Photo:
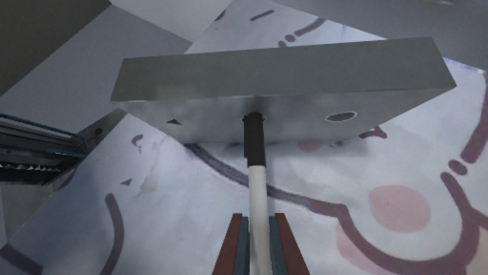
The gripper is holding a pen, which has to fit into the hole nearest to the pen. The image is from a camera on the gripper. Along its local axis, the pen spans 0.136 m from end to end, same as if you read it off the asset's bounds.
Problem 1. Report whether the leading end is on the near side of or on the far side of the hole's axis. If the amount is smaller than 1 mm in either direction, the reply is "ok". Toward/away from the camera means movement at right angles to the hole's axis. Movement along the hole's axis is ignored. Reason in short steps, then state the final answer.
Leading end at (253, 115), hole at (253, 119)
Gap along the axis ≈ 1.9 mm
Pushed straight in, it lands at (253, 112)
Its miss has a component of 7.0 px to the near side
Scale that way ≈ 0.64 px/mm
Offset = 7.0 / 0.64 = 10.9 mm
Final answer: near side
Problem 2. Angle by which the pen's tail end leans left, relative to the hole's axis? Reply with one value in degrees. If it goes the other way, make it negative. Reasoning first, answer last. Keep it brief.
Leading end at (253, 115)
50 mm back along its center line: (256, 198)
If it were straight, that would be at (254, 197)
The difference has a component of 1.6 px right
At about 1.87 px/mm, that's 1.6 / 1.87 = 0.9 mm
Its tail end leans asin(0.9 / 50) = 1° that way, so its leading end points left
Final answer: -1
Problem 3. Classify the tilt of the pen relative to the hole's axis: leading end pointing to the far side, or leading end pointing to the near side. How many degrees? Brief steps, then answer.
If it were straight, the pen would be seen about 64° from end-on
It's seen about 58° from end-on
Its tail end leans 64 - 58 = 6° to the near side, so its leading end points to the far side
Final answer: 6° to the far side
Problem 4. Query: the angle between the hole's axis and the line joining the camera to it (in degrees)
65
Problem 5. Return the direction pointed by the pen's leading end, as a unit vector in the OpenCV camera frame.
[0.00, -0.92, 0.39]
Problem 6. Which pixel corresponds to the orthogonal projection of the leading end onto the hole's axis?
(253, 122)
